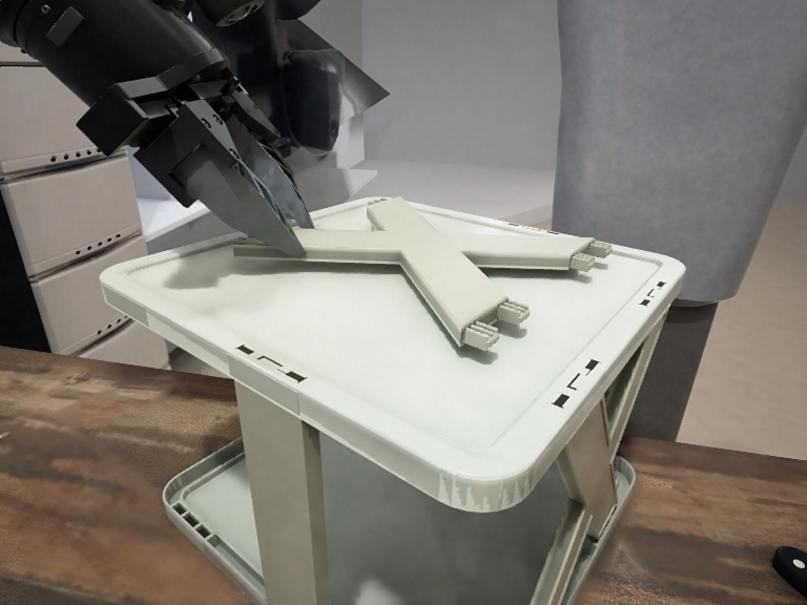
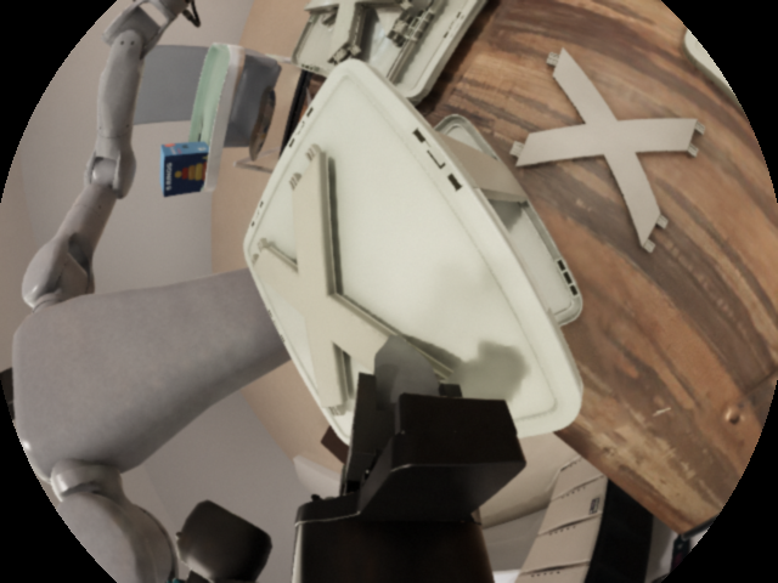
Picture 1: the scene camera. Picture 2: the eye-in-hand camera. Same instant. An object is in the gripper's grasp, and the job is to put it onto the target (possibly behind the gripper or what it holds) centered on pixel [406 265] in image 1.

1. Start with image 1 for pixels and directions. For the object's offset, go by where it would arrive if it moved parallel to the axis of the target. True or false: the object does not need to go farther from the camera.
True
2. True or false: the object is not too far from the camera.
False
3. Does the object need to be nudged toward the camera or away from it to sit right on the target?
Toward it
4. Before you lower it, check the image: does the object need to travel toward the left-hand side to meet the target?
Yes
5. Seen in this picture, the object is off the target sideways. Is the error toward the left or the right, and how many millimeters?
Toward the right, 8.5 mm
